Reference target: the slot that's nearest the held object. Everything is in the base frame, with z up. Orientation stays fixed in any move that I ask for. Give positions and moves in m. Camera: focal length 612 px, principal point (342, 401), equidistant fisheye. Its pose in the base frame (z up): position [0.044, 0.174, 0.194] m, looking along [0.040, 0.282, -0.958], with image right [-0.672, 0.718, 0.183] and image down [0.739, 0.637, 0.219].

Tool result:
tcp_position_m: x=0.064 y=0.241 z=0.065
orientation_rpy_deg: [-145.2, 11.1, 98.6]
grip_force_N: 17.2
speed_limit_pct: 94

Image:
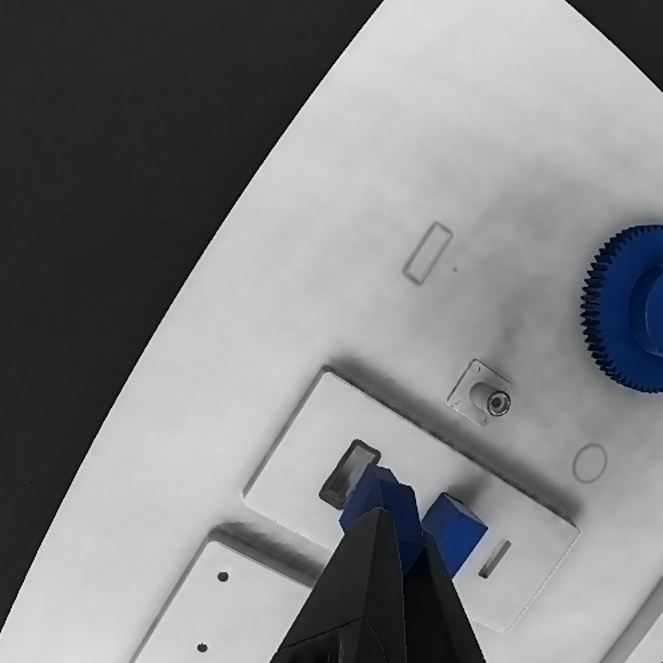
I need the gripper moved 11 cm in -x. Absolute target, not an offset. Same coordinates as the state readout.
x=-0.046 y=0.241 z=0.065
